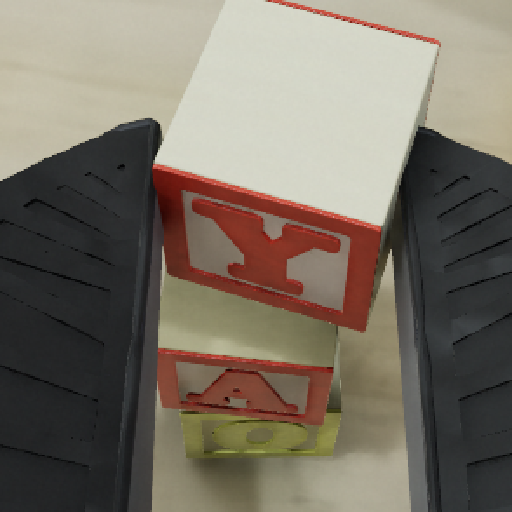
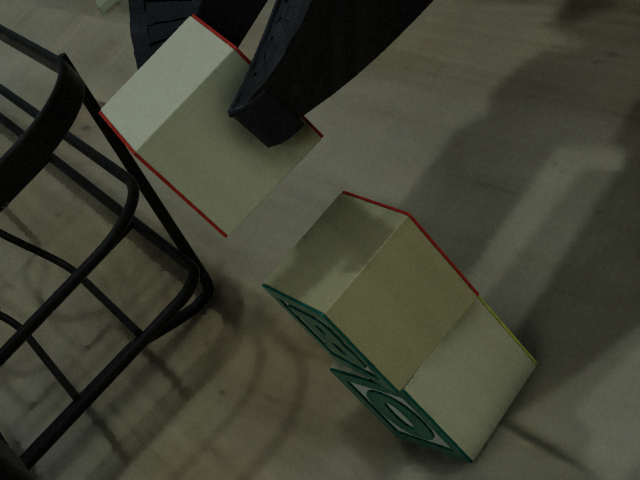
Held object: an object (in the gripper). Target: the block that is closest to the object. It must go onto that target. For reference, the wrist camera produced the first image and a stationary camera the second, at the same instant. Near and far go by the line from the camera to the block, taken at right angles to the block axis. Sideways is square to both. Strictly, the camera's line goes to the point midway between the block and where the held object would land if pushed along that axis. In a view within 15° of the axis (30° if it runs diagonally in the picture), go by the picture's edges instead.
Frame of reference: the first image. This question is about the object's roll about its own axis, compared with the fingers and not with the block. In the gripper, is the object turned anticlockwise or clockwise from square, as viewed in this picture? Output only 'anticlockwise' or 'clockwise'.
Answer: clockwise
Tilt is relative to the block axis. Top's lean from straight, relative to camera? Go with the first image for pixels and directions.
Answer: 4° away from the camera.
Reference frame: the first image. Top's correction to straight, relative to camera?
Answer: 4° toward the camera.
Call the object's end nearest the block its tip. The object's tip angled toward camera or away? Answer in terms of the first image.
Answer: toward
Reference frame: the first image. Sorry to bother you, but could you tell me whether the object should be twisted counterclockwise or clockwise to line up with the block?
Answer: Counterclockwise
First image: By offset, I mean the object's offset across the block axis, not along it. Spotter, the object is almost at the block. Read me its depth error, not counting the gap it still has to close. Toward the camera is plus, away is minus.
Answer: +1.4 mm
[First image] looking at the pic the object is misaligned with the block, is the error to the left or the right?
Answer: to the right
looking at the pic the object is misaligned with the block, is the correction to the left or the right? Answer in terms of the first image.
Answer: to the left
